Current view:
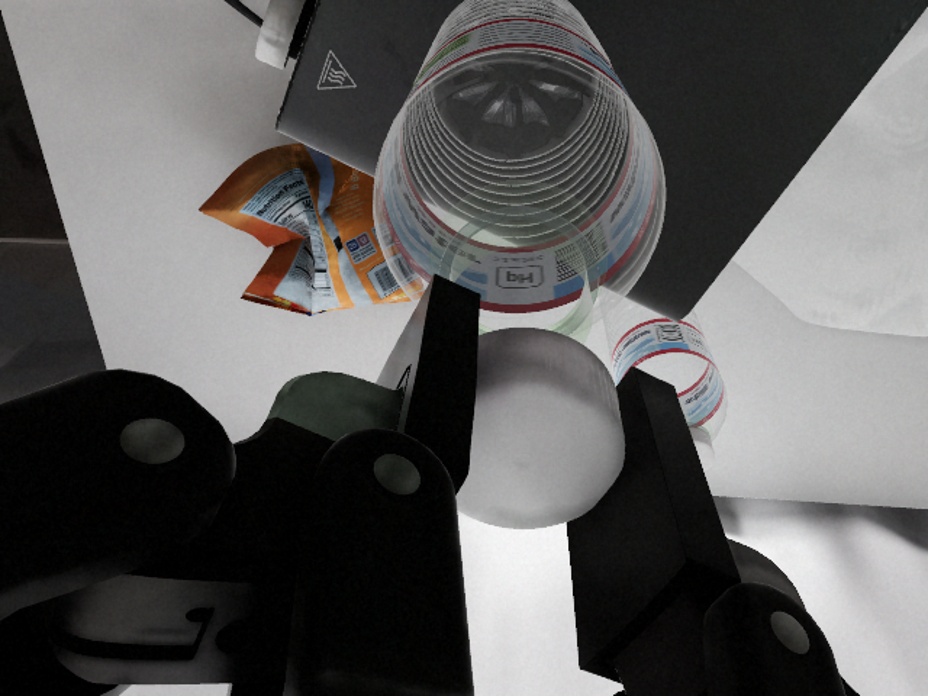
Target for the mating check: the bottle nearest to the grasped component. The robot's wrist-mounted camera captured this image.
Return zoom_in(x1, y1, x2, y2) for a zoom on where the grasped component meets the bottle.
zoom_in(210, 160, 650, 600)
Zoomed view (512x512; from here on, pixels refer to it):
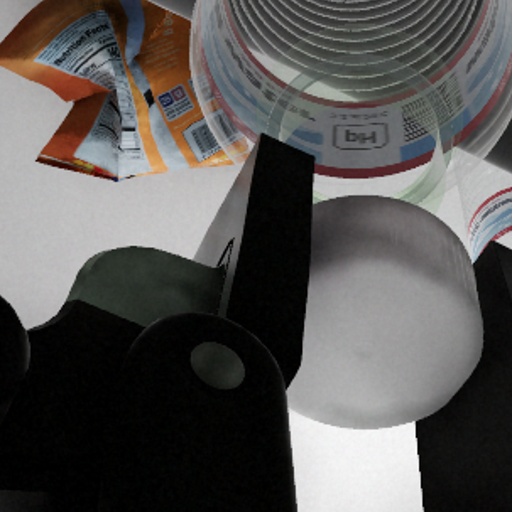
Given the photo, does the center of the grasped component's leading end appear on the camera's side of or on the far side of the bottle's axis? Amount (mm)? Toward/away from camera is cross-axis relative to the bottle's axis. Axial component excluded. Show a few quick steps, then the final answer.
Leading end at (362, 290), bottle at (358, 145)
Gap along the axis ≈ 30.1 mm
Pushed straight on, it lands at (361, 170)
Its miss has a component of 24.4 px away from the camera
Scale that way ≈ 5.83 px/mm
Offset = 24.4 / 5.83 = 4.2 mm
Final answer: far side, 4.2 mm
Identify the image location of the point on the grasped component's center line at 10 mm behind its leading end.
(363, 344)
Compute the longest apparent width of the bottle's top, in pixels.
189 px
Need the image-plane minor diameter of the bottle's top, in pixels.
163 px
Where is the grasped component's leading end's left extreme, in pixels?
(251, 290)
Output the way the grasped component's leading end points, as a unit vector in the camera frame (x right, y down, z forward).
[0.05, -0.54, 0.84]
